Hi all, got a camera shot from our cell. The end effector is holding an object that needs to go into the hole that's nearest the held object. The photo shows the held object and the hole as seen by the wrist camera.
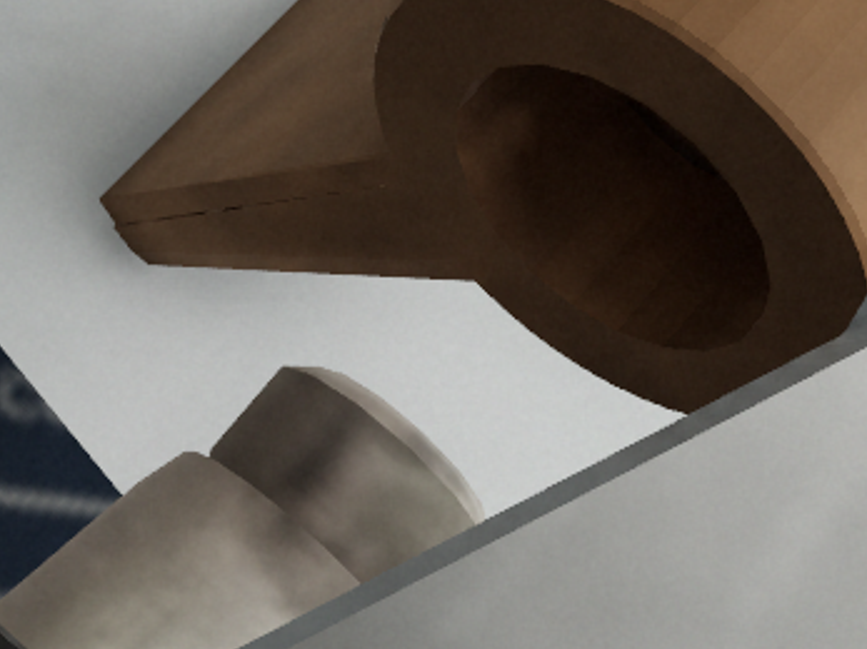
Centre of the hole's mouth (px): (605, 213)
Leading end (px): (398, 448)
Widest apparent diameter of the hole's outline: 372 px
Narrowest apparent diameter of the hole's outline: 201 px
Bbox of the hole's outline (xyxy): [456, 64, 767, 351]
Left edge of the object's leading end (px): (297, 356)
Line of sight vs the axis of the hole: 58°
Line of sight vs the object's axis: 77°
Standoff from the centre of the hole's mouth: 18.9 mm
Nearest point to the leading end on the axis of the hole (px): (453, 385)
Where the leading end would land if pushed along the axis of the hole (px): (539, 288)

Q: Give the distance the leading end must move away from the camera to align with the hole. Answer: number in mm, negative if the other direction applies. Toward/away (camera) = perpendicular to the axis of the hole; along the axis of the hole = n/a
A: -15.2

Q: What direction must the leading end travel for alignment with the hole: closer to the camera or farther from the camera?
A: Closer

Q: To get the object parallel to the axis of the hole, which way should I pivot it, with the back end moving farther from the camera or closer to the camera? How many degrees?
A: 10° closer

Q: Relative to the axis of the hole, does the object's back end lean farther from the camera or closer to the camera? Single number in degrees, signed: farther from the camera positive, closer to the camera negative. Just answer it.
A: 10
